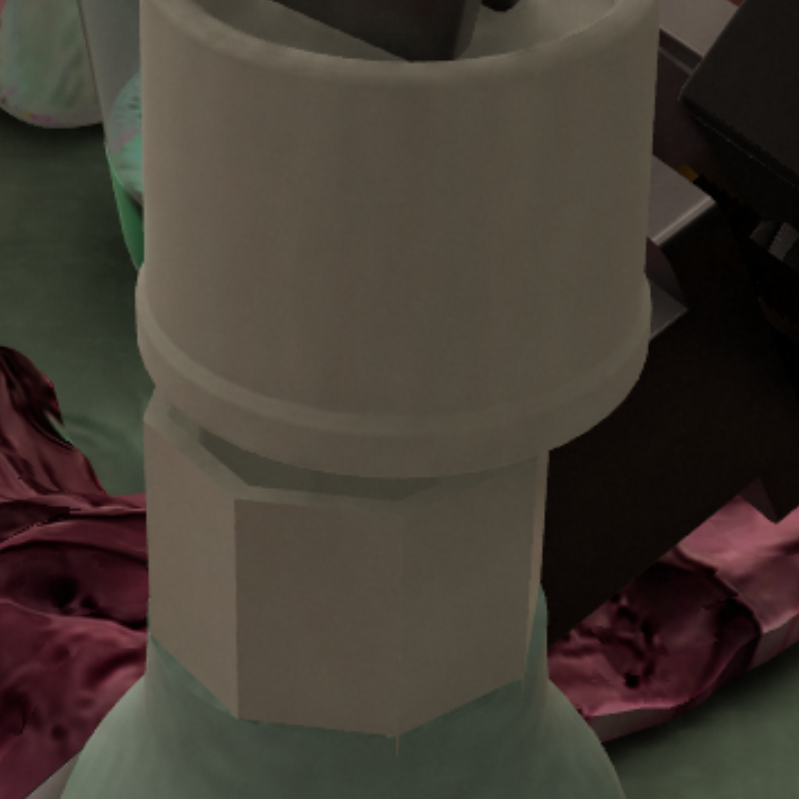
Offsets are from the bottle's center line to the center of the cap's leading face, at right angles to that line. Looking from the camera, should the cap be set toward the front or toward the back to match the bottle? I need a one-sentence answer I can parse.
It should be set toward the front.
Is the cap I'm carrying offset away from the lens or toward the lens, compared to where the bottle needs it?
It's offset away from the lens.
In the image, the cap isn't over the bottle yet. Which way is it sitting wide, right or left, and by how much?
Right, 2 mm
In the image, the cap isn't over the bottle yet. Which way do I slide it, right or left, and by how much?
Left, 2 mm
